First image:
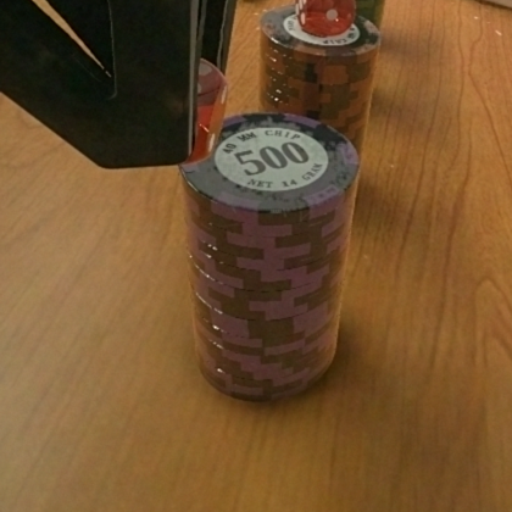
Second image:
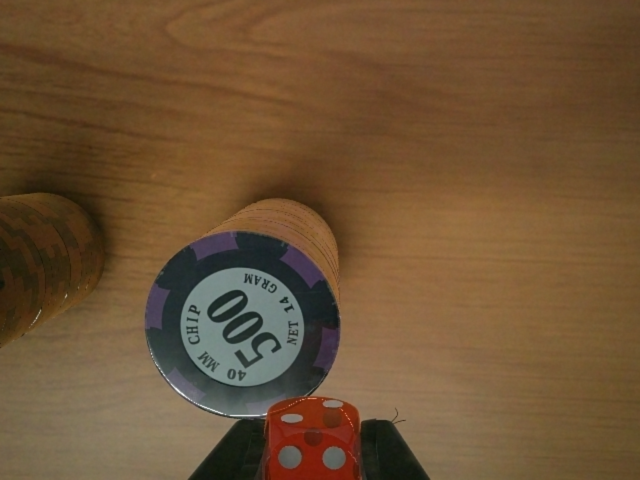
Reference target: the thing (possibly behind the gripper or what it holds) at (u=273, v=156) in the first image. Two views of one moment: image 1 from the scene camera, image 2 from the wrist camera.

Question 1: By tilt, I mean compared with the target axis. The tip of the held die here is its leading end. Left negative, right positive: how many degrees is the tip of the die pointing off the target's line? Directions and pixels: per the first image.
-6°
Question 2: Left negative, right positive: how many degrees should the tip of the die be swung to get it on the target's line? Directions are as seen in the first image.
6°
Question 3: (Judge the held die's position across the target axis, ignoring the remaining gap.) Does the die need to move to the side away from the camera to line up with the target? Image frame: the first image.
Yes
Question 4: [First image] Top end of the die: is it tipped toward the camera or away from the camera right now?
toward
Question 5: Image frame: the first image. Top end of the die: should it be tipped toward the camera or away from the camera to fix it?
away
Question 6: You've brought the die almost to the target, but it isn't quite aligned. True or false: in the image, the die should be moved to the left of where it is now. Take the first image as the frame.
False
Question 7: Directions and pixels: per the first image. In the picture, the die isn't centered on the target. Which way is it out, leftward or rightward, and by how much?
Leftward, 20 mm
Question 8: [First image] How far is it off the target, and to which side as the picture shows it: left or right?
20 mm to the left
